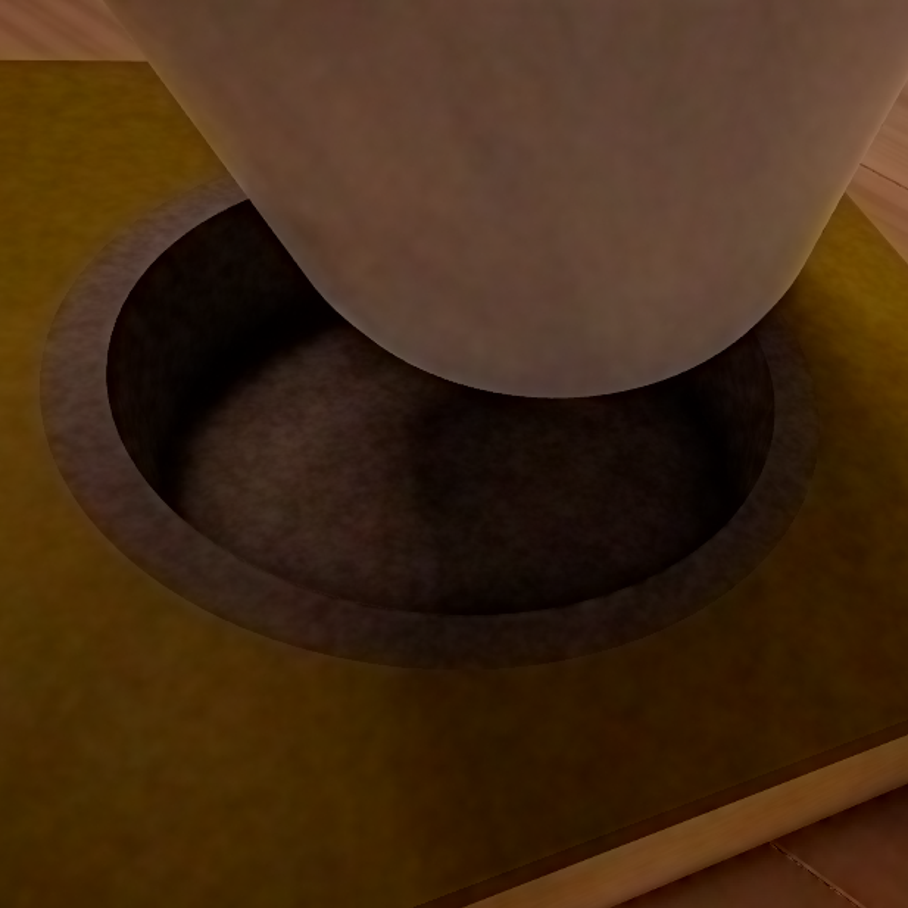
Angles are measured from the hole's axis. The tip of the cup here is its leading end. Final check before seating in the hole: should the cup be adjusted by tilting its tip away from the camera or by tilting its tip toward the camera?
It should be adjusted by tilting its tip 15° toward the camera.
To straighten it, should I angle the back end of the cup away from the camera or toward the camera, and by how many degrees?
Away from the camera, 15 degrees
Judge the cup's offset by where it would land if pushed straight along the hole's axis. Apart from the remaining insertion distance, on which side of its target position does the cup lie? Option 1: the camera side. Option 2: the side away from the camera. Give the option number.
2
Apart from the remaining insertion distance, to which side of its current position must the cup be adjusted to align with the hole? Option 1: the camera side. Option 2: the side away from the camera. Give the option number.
1
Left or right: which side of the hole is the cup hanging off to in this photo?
right
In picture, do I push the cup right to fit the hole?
No
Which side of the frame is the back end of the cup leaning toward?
Left
